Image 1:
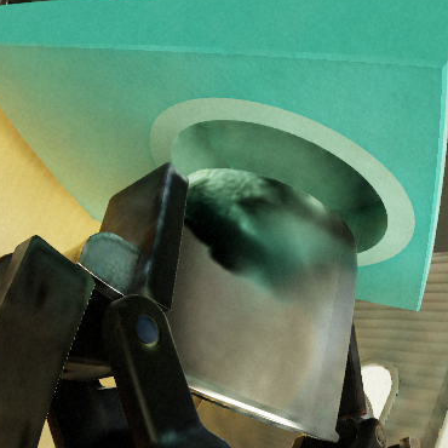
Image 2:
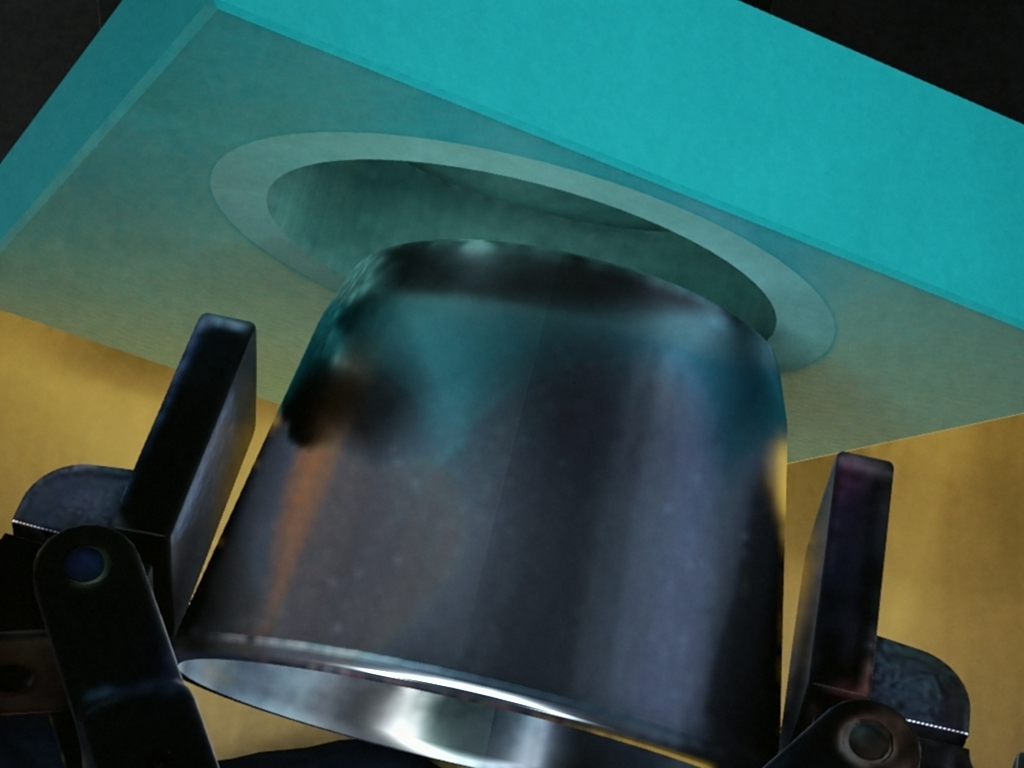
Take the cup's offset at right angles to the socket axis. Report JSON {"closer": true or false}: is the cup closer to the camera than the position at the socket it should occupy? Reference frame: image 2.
{"closer": false}

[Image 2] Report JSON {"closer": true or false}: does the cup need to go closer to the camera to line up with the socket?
{"closer": true}

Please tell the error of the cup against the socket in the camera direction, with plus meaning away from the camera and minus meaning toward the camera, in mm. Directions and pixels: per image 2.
+6.4 mm

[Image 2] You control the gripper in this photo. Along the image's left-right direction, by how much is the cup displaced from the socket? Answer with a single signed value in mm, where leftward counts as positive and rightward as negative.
-7.4 mm
